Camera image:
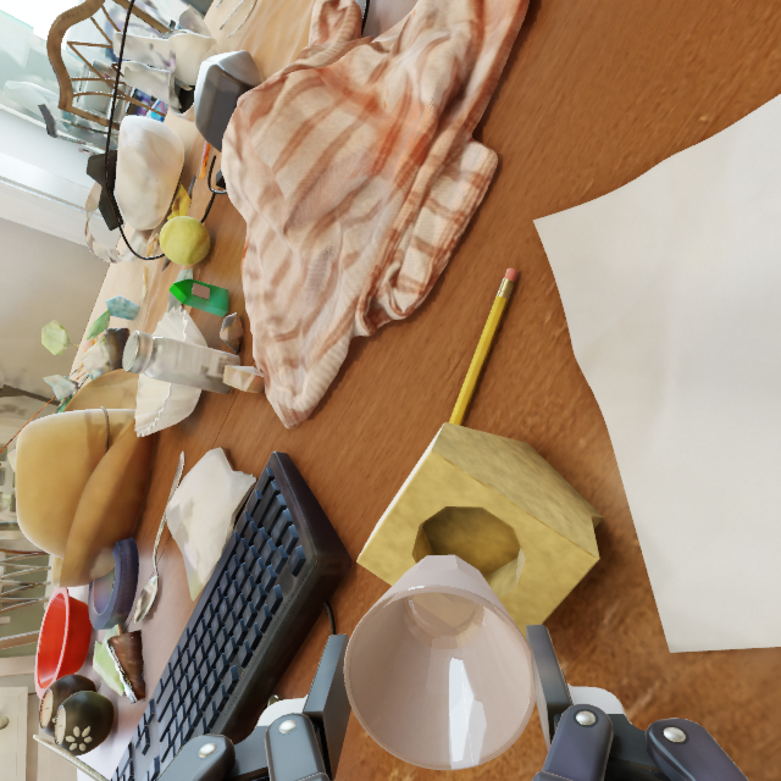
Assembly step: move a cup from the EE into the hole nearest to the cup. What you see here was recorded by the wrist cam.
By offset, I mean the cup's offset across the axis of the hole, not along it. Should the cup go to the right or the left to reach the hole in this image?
The right
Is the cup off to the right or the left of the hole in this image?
The left
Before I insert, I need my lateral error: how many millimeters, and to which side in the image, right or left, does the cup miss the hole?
5.6 mm, left
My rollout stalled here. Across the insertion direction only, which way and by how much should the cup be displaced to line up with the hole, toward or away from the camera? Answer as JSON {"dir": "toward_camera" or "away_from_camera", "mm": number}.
{"dir": "toward_camera", "mm": 10.3}
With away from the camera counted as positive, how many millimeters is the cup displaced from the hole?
10.3 mm
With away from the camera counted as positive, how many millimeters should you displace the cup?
-10.3 mm
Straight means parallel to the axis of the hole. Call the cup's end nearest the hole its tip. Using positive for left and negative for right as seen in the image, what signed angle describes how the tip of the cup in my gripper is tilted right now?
5°
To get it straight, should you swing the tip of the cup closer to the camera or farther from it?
closer
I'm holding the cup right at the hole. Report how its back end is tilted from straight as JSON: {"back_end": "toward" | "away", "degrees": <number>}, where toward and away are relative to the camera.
{"back_end": "toward", "degrees": 11}
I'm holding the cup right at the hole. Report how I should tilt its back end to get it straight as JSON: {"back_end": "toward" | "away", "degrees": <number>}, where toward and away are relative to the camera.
{"back_end": "away", "degrees": 11}
